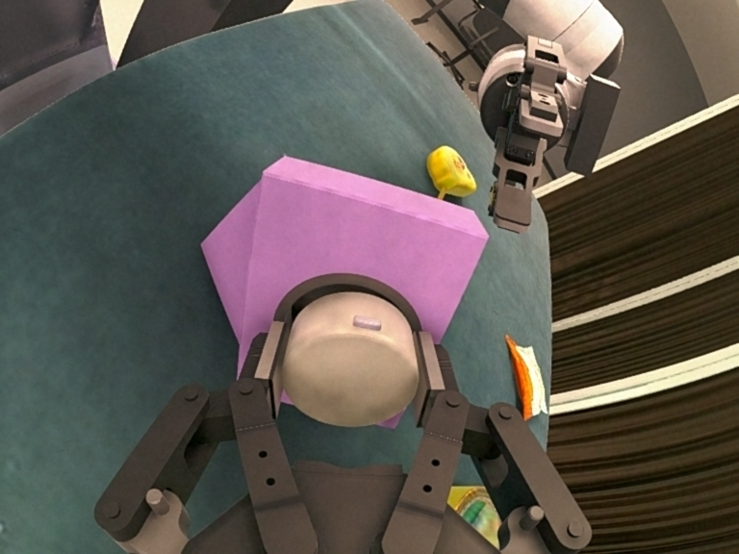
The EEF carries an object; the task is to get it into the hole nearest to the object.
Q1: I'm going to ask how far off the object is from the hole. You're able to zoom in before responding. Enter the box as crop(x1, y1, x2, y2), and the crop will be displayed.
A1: crop(220, 230, 450, 460)
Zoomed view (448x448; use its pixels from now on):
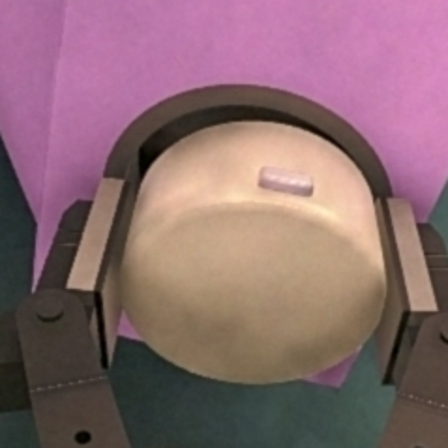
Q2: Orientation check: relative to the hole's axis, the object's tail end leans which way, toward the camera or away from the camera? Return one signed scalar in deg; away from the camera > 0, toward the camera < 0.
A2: +1
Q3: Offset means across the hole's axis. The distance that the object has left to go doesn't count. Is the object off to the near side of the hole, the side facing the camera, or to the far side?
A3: near
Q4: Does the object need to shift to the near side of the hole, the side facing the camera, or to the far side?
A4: far
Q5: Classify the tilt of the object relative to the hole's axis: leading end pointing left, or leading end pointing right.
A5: Left
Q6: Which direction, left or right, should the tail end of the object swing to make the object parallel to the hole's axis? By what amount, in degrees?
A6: Left, 4°
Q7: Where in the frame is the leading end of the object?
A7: (254, 221)
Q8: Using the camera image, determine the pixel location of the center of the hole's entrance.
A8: (245, 214)
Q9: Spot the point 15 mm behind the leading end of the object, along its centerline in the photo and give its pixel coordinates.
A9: (253, 266)
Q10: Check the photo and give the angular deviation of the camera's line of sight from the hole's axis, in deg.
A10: 39°
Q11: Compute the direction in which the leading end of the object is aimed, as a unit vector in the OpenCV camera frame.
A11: [-0.02, -0.50, 0.87]
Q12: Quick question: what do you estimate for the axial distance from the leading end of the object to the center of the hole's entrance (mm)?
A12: 3.4 mm
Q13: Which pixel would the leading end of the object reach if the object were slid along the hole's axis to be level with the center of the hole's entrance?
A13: (256, 212)
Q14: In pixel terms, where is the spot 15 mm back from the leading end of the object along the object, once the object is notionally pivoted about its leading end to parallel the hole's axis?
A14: (248, 265)
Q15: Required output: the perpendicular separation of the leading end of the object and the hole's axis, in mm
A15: 2.7 mm
